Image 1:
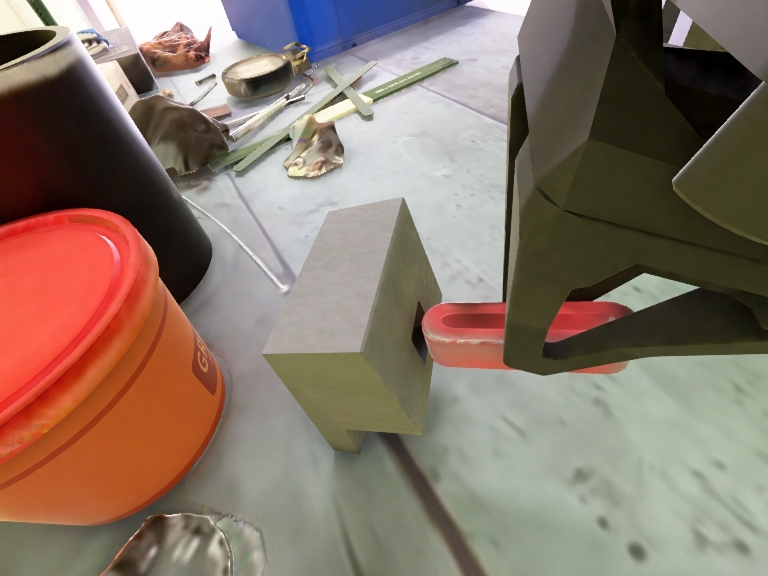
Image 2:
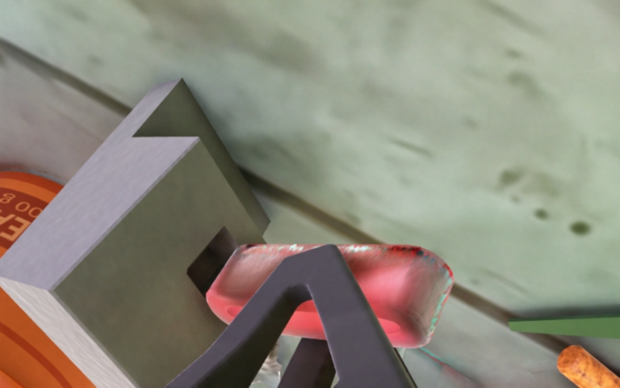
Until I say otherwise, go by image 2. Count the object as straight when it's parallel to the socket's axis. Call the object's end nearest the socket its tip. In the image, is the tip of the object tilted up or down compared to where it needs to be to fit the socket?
down
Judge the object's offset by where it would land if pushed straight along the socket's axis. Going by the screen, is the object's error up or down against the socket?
The error is down on the screen.
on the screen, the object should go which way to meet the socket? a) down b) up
b
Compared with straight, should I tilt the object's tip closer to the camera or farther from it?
Farther from the camera.
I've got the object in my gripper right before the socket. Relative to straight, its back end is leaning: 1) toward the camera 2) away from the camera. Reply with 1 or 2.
2
